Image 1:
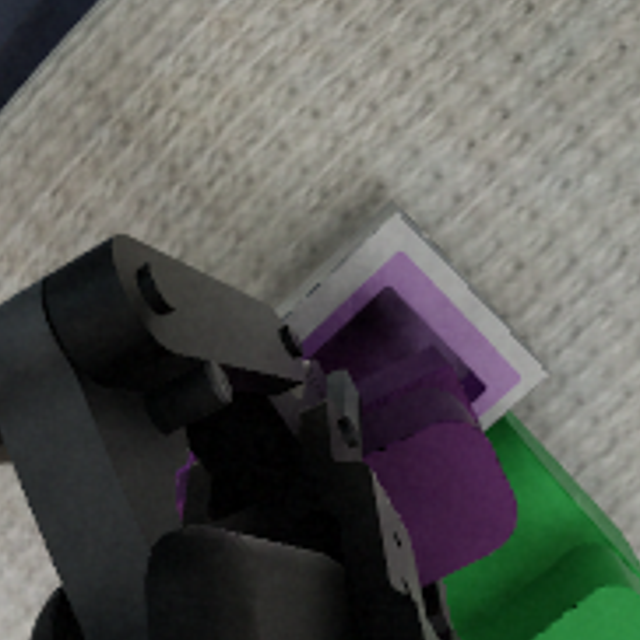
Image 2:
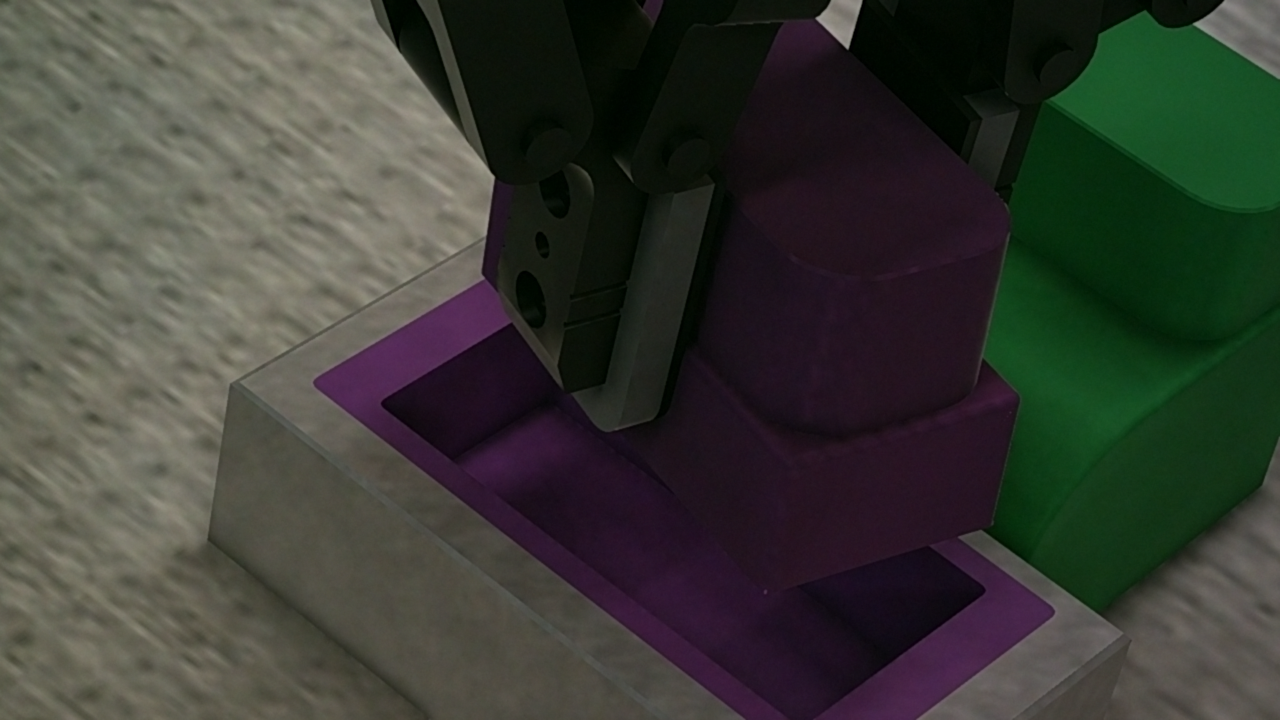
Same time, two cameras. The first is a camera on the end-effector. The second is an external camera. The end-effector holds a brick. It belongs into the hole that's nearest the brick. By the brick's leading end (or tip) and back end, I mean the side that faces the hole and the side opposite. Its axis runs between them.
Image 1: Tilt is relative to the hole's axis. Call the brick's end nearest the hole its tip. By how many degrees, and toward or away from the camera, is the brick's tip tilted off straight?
2 degrees, away from the camera.
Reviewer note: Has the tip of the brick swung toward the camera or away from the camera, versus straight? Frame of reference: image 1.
The tip has swung 2° away from the camera.
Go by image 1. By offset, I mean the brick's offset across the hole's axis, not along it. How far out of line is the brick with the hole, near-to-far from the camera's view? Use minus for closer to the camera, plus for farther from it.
+2.7 mm
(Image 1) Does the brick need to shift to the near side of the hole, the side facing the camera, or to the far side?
near
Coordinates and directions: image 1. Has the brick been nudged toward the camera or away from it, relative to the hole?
Away from it
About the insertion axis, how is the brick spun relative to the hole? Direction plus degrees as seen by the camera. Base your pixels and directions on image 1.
CW 17°
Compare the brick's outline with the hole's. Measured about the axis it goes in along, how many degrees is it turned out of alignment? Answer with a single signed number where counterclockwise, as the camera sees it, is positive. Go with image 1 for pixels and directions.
-17 degrees
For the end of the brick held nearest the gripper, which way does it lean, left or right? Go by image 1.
right
